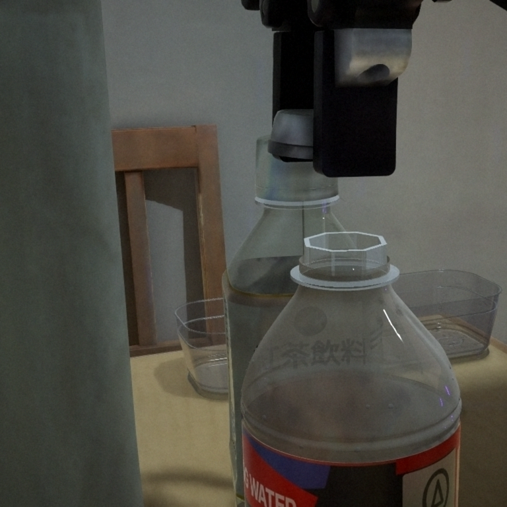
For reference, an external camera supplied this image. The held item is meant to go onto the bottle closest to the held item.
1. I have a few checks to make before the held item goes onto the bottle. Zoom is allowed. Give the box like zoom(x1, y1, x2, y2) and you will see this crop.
zoom(210, 110, 430, 330)
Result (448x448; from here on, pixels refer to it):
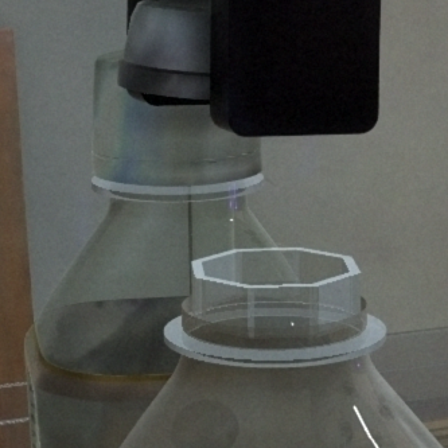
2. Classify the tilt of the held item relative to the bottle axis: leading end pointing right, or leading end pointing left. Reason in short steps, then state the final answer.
Leading end at x=224, y=89
10 mm back along its center line: x=228, y=16
If it were straight, that would be at x=223, y=16
The difference has a component of 4.8 px right
At about 7.28 px/mm, that's 4.8 / 7.28 = 0.7 mm
Its rear end leans asin(0.7 / 10) = 4° that way, so its leading end points left
So: left
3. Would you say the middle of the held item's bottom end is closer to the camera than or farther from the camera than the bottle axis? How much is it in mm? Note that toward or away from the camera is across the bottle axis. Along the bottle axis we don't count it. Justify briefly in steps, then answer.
Leading end at x=224, y=89, bottle at x=274, y=266
Gap along the axis ≈ 24.9 mm
Pushed straight on, it lands at x=227, y=263
Its miss has a component of 3.8 px farther from the camera
Scale that way ≈ 1.66 px/mm
Offset = 3.8 / 1.66 = 2.3 mm
So: farther, 2.3 mm
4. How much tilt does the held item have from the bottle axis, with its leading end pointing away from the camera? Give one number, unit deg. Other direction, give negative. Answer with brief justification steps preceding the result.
Leading end at x=224, y=89
10 mm back along its center line: x=228, y=16
If it were straight, that would be at x=223, y=16
The difference has a component of 0.3 px farther from the camera
At about 0.78 px/mm, that's 0.3 / 0.78 = 0.4 mm
Its rear end leans asin(0.4 / 10) = 2° that way, so its leading end points closer to the camera
So: -2
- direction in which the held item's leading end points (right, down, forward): [-0.04, 0.98, 0.22]
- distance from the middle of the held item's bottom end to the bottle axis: 7.0 mm
